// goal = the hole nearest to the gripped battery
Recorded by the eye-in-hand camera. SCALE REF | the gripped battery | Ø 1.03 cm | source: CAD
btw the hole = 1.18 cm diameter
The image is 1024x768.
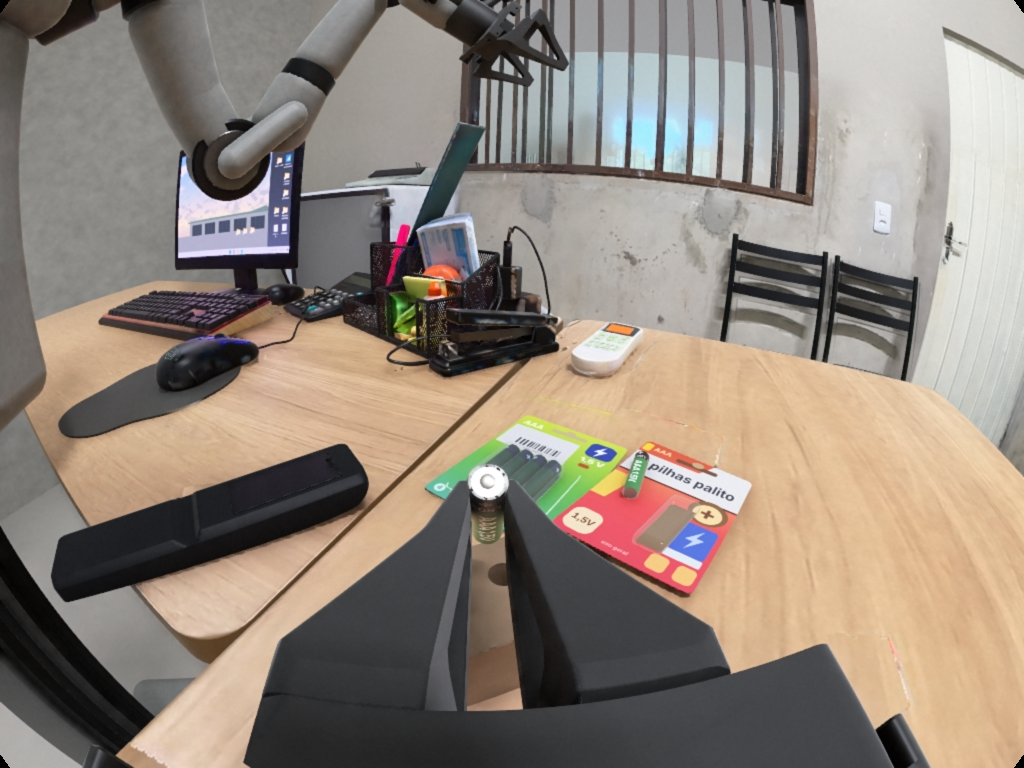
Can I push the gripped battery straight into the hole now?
No. Swing the gripped battery's upper end 31 degrees further from the camera, pivoting on its lower end. Shift the gripped battery 6.1 mm to the right and 2.4 mm further from the camera. Then slide it straight in.
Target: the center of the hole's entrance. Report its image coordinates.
[503, 574]
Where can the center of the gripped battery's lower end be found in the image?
[487, 530]
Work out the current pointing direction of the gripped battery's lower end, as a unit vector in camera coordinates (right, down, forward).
[-0.05, 0.57, 0.82]
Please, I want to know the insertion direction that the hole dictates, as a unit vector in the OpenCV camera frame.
[-0.04, 0.92, 0.40]
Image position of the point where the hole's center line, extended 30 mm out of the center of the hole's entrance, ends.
[505, 515]
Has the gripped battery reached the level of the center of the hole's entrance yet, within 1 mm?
no
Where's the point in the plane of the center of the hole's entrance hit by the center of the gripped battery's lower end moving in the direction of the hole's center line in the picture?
[487, 578]
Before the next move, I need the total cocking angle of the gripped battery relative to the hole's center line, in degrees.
31
